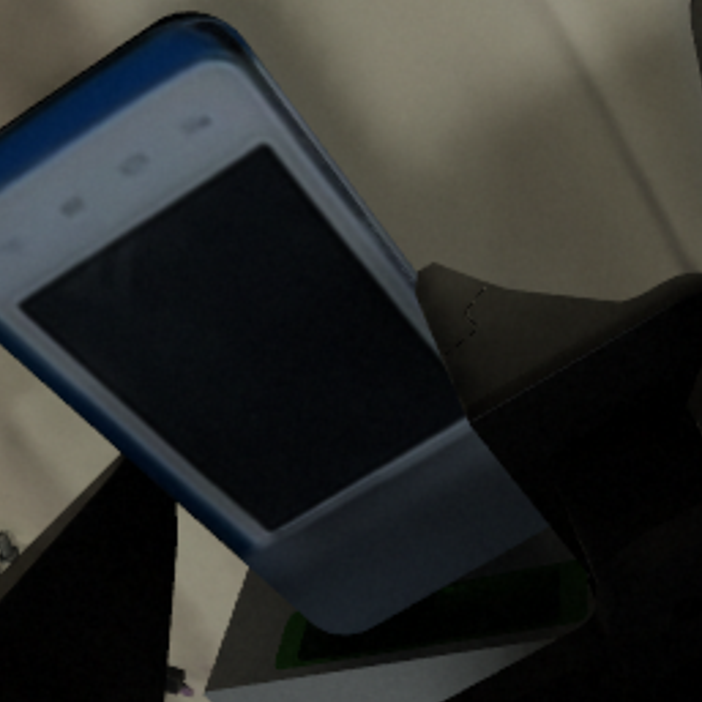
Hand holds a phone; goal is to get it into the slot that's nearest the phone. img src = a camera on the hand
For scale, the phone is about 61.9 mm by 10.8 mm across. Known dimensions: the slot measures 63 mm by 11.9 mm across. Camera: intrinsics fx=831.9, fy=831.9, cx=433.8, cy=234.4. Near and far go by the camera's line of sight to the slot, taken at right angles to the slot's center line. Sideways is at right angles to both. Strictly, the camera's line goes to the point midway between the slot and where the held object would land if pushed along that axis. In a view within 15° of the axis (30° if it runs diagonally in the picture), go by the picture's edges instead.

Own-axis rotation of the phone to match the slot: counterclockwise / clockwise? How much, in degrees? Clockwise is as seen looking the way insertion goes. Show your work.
Across its leading end, its midline runs from x=353, y=621 to x=558, y=503
Matched to the slot, that would run from x=355, y=587 to x=565, y=535
So it's rolled about 18° counterclockwise
So: 18° clockwise

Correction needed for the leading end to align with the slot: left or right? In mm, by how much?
12.1 mm left

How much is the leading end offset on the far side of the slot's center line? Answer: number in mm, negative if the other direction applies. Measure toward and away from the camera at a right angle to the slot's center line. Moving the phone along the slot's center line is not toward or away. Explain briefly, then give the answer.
Leading end at x=454, y=563, slot at x=423, y=616
Gap along the axis ≈ 4.7 mm
Pushed straight in, it lands at x=463, y=575
Its miss has a component of 3.1 px to the far side
Scale that way ≈ 3.49 px/mm
Offset = 3.1 / 3.49 = 0.9 mm
So: 0.9

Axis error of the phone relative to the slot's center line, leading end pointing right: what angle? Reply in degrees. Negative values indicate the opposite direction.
5
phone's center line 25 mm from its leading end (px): x=393, y=495
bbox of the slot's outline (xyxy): [295, 567, 559, 662]
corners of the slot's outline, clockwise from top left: x=309, y=613, x=559, y=567, x=559, y=620, x=295, y=662
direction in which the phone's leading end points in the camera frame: [0.51, 0.73, 0.45]
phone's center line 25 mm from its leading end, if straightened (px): x=401, y=489
